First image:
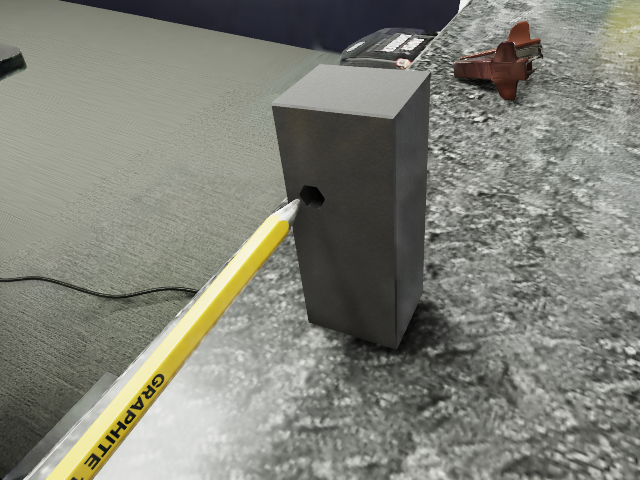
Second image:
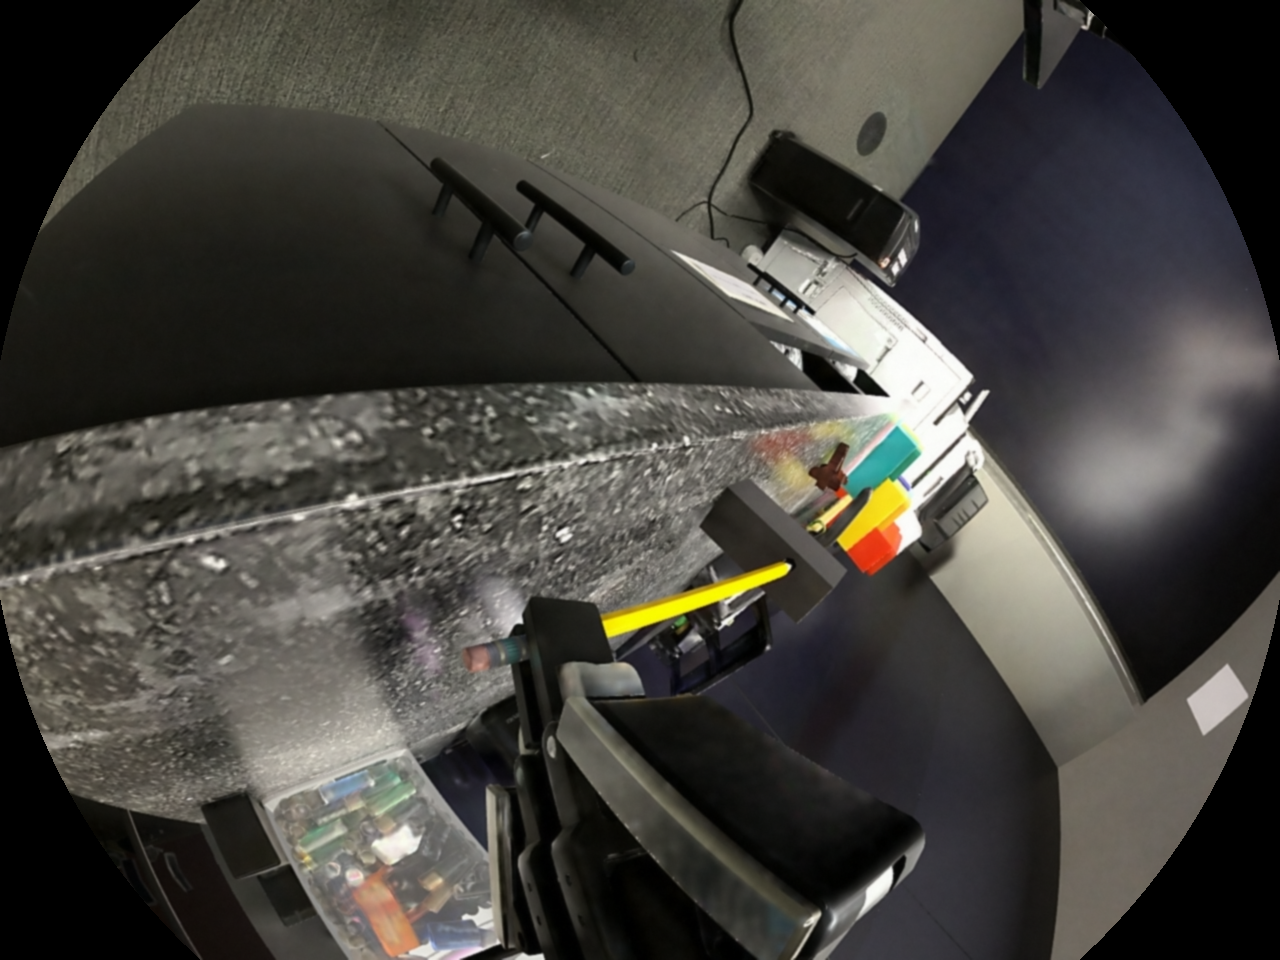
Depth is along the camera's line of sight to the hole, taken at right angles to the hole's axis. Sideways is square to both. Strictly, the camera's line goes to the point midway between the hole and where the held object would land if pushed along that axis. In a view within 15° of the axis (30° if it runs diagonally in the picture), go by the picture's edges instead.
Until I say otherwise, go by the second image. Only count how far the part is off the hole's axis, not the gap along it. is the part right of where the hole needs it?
yes

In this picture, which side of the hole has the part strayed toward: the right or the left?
It has strayed toward the right.

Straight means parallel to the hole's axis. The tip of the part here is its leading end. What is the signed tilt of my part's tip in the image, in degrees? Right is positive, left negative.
4°

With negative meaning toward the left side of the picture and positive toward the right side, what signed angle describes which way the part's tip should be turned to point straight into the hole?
-4°

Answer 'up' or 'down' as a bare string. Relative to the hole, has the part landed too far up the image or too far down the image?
up

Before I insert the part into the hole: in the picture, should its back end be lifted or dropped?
Dropped

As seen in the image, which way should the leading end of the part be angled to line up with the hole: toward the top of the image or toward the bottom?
top

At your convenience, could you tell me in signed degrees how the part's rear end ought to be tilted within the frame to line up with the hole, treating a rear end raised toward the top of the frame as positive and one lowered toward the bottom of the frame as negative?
-9°
